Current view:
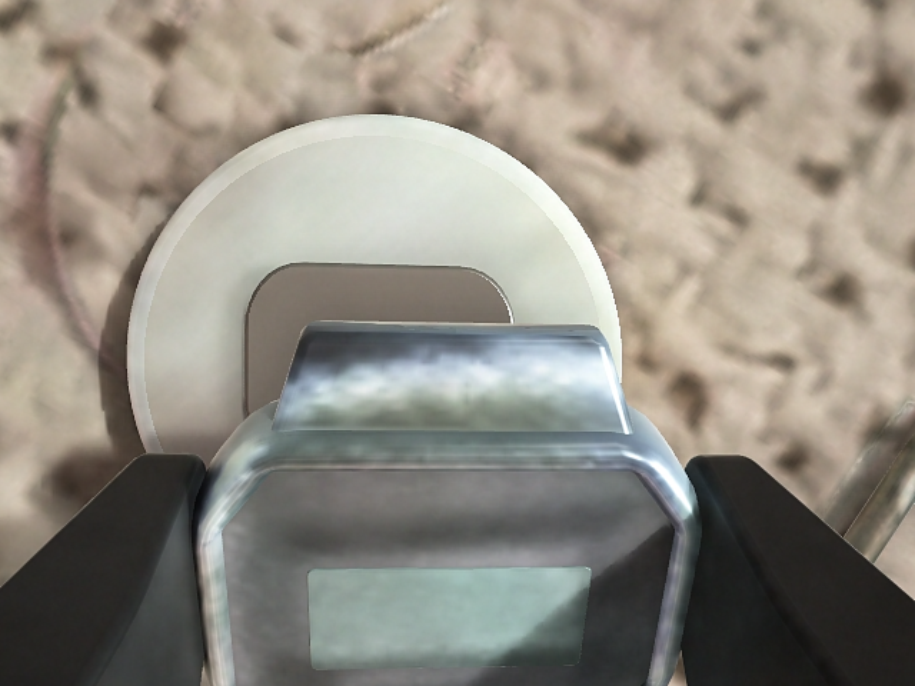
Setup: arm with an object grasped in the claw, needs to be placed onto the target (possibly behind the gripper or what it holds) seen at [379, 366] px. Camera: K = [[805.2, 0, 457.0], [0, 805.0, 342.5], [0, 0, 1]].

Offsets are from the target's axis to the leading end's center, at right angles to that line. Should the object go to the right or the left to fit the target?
It should go to the left.
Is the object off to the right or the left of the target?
It's off to the right.
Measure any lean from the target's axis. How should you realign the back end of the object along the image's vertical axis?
Tilt it up
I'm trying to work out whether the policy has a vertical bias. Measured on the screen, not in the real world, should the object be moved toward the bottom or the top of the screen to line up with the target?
Top
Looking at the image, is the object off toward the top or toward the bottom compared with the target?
It's off toward the bottom of the image.
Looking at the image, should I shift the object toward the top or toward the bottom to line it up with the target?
Shift it toward the top of the image.
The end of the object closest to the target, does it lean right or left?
It leans left.
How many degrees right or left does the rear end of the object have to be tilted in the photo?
2° left.
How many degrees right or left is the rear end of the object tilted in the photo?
2° right.
